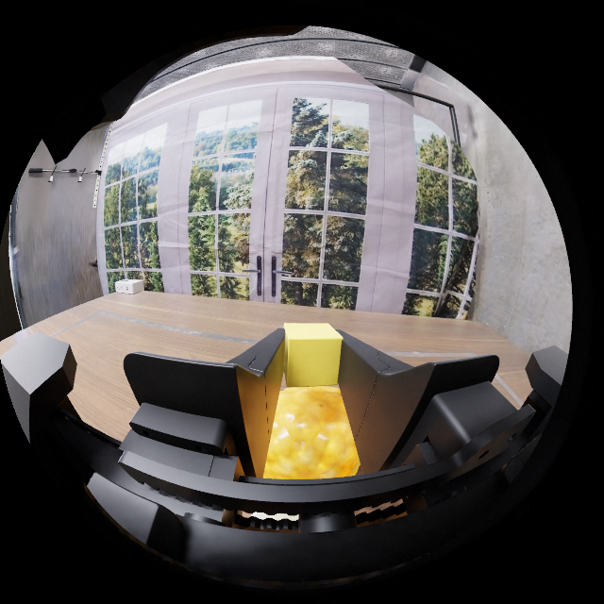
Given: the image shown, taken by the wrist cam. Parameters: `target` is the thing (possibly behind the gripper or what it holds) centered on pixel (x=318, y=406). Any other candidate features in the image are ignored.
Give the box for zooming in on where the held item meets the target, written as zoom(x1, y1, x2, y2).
zoom(230, 320, 360, 450)
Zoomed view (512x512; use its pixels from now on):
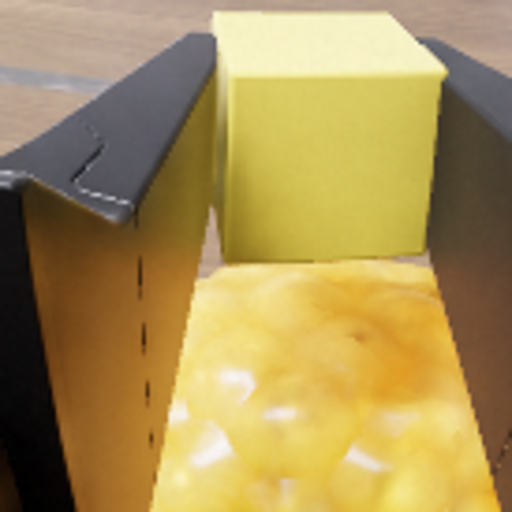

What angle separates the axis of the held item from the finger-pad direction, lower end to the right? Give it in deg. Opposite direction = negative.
0

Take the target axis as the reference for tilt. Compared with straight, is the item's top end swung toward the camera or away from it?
The top end is swung away from the camera.

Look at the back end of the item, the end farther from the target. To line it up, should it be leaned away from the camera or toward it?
Toward it

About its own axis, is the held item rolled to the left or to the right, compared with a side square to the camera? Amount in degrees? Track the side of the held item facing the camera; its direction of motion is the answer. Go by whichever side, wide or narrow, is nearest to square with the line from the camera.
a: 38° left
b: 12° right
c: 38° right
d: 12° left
b

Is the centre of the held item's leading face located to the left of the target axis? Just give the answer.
Yes

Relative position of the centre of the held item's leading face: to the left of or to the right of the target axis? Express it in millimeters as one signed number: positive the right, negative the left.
-7.6

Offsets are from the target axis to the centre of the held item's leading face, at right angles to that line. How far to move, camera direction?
3.9 mm away from the camera.

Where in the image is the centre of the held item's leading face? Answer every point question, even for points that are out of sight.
(308,215)

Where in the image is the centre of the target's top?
(349,340)

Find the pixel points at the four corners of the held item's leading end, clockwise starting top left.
(208,176), (376,172), (426,257), (222,268)

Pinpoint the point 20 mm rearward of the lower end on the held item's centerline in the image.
(318,74)

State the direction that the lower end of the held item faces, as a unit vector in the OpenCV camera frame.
[-0.05, 0.99, 0.16]

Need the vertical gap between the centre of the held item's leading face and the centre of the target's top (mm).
26.2 mm

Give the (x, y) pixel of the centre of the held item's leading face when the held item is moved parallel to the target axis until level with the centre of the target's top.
(296,352)

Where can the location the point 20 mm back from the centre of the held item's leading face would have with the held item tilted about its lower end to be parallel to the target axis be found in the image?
(320,82)
